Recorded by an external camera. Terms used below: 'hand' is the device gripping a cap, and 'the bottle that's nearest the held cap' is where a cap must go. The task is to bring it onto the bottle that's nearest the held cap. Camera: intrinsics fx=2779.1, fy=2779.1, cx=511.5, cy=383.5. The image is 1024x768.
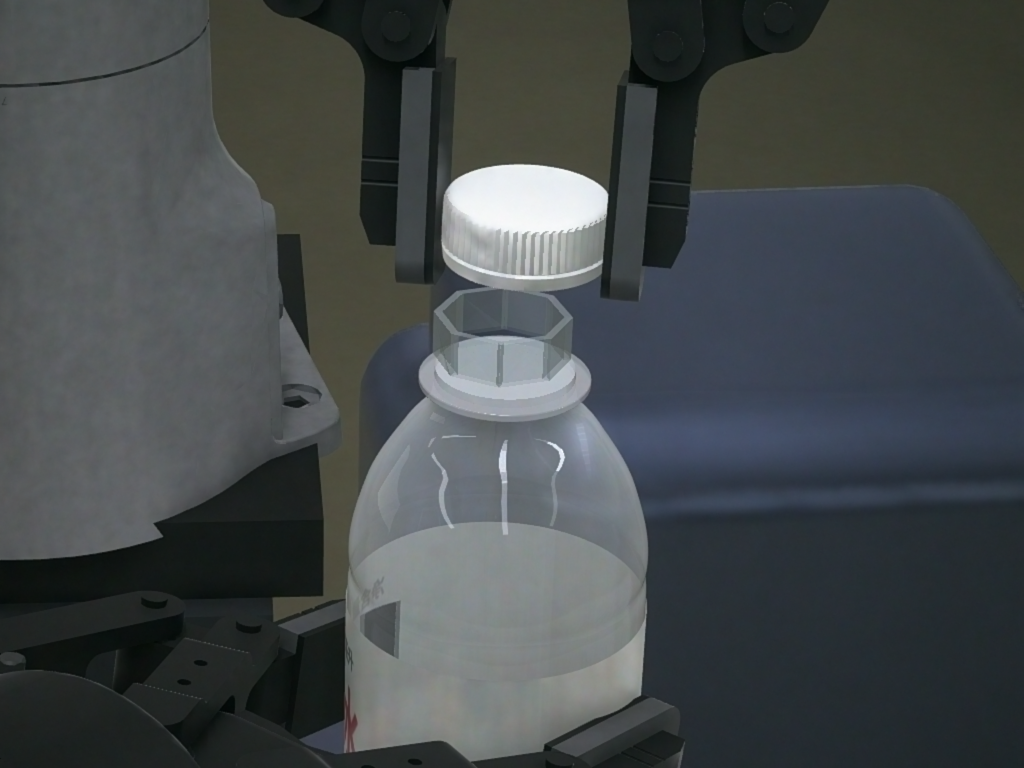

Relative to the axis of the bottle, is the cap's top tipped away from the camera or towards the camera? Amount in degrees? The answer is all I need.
1 degree away

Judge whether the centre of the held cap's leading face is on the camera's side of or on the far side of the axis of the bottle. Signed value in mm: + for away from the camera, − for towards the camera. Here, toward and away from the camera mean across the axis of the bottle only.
+2.0

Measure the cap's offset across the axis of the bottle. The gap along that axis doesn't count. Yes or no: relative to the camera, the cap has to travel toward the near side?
Yes
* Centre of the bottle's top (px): (502, 314)
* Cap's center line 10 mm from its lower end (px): (527, 205)
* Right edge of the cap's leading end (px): (608, 261)
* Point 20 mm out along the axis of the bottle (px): (506, 210)
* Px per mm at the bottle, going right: 5.7
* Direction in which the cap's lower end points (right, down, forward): [-0.05, 0.89, 0.45]
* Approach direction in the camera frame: [-0.04, 0.89, 0.46]
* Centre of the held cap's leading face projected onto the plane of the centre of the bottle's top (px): (523, 310)
